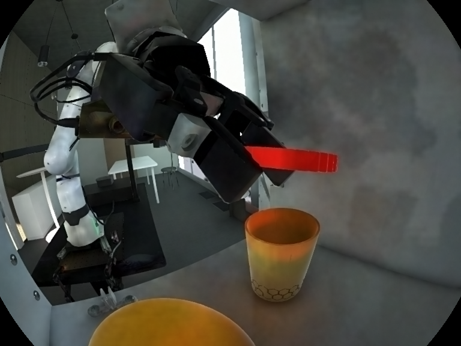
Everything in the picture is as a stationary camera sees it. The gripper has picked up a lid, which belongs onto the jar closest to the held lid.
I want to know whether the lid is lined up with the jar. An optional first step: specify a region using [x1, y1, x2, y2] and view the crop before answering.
[220, 130, 390, 300]
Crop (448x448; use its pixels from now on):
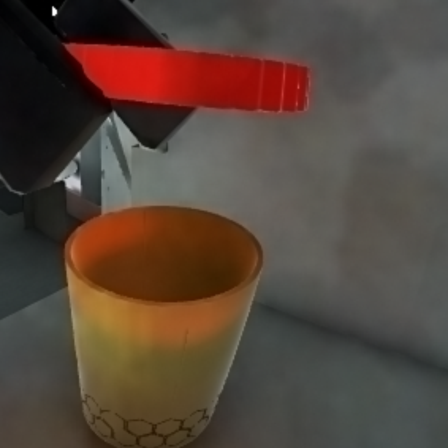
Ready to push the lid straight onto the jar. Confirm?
No. Tilt the lid's back end 4.7° left and 8.1° toward the camera, pivoting on its bottom. Shift the lid 1.0 mm left and 5.3 mm away from the camera. Then push it straight on.
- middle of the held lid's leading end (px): (175, 95)
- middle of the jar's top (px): (164, 246)
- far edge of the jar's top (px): (167, 204)
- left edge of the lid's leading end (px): (47, 84)
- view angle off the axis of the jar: 60.6°
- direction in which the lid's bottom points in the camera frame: [-0.06, 0.99, 0.12]
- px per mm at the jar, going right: 4.4
